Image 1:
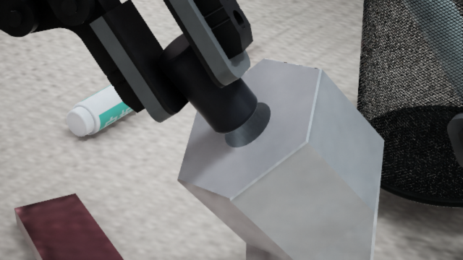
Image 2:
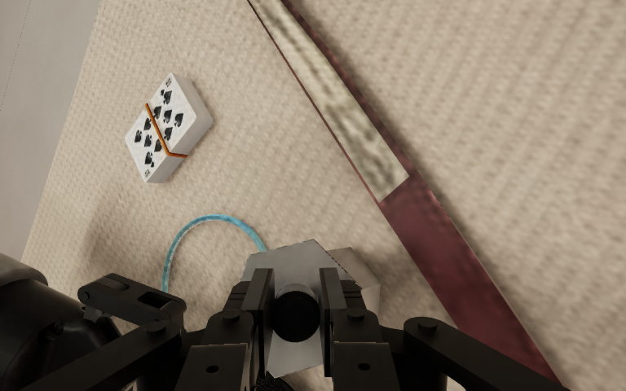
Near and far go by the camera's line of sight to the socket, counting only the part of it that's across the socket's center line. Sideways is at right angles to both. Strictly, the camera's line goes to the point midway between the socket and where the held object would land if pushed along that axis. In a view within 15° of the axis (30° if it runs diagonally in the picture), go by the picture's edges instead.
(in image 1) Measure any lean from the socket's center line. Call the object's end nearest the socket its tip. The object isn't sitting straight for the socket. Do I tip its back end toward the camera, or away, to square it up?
Toward
